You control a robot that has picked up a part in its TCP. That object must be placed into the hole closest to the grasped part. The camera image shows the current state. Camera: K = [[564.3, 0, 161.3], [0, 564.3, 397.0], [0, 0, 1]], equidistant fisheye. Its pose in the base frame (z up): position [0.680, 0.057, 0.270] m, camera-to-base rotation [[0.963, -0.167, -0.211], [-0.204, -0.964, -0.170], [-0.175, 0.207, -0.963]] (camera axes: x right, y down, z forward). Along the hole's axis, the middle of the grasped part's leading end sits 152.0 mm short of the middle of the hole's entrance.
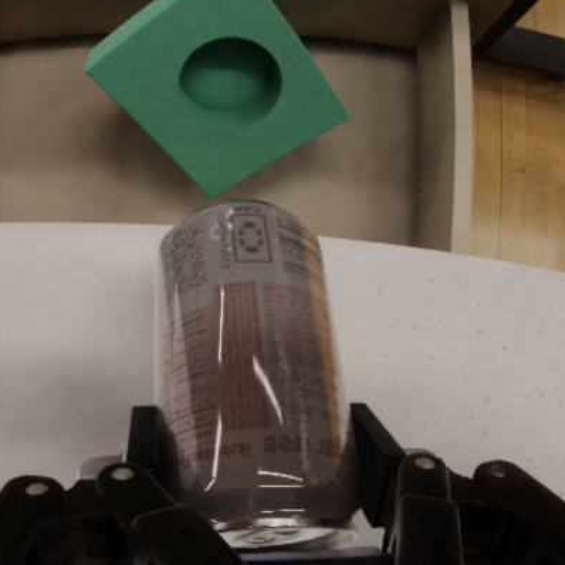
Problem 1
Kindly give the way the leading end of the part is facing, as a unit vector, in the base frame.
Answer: [0.06, 0.80, -0.59]

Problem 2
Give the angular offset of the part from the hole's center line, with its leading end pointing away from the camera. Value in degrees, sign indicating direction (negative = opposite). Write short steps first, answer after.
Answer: Leading end at (236, 243)
50 mm back along its center line: (248, 368)
If it were straight, that would be at (255, 351)
The difference has a component of 18.3 px farther from the camera
At about 2.09 px/mm, that's 18.3 / 2.09 = 8.8 mm
Its back end leans asin(8.8 / 50) = 10° that way, so its leading end points closer to the camera
Answer: -10

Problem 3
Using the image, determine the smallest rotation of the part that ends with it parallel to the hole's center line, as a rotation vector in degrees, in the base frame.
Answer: [-10, 3, 3]

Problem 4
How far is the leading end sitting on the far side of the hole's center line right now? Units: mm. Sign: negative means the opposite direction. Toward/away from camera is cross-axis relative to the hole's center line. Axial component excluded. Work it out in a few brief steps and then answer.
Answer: Leading end at (236, 243), hole at (230, 84)
Gap along the axis ≈ 152.0 mm
Pushed straight in, it lands at (203, 80)
Its miss has a component of 10.0 px closer to the camera
Scale that way ≈ 1.57 px/mm
Offset = 10.0 / 1.57 = 6.4 mm
Answer: -6.4

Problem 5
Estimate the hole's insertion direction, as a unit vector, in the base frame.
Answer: [-0.01, 0.69, -0.73]

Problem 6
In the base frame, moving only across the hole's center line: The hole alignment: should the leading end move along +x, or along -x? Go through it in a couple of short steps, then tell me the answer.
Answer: Move right ≈ 14.0 mm, along [1.00, 0.01, 0.01]
Move farther from the camera ≈ 6.4 mm, along [0.01, -0.73, -0.69]
x: 14.0 × 1.0 + 6.4 × 0.01 = 14.1 mm
Answer: +x

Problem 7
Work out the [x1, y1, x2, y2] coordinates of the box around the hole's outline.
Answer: [178, 37, 281, 128]

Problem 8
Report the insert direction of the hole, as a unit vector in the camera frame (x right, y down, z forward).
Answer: [-0.02, -0.81, 0.58]

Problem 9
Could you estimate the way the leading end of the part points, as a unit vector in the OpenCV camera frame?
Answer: [0.00, -0.91, 0.42]
